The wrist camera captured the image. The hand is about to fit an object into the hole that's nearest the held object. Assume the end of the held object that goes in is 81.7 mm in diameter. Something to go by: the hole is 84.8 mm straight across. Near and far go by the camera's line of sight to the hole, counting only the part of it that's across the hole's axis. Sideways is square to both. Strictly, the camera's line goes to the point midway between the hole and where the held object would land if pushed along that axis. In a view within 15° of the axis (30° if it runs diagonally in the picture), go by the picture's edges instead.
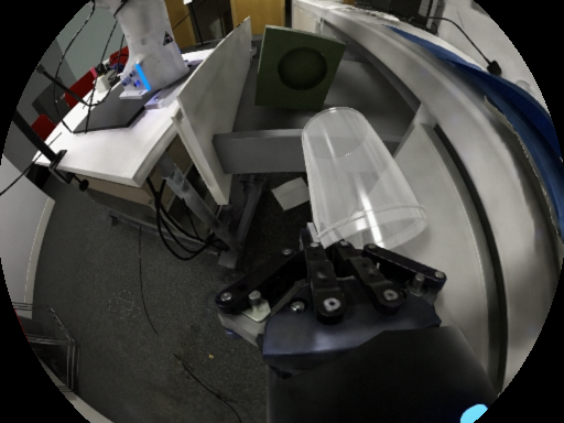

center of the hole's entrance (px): [303, 69]
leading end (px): [335, 134]
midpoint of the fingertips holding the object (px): [316, 232]
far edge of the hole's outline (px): [312, 88]
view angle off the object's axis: 45°
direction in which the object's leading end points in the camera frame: [-0.11, -0.88, 0.46]
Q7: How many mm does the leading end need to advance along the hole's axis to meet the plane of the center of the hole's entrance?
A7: Unclear at this size: probably 133 to 170 mm. A closer look would help.
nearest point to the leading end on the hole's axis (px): [330, 124]
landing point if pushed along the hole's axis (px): [307, 77]
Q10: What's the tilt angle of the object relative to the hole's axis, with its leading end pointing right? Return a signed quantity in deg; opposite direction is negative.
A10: 0
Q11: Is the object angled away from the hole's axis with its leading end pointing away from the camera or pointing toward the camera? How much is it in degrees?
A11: 0°
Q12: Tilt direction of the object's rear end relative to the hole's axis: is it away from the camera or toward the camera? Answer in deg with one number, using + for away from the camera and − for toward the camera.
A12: 0
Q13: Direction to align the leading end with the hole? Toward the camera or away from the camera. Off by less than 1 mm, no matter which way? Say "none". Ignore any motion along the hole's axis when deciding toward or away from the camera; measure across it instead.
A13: toward
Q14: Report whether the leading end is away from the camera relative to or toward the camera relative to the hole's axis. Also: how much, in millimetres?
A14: away, 17.4 mm
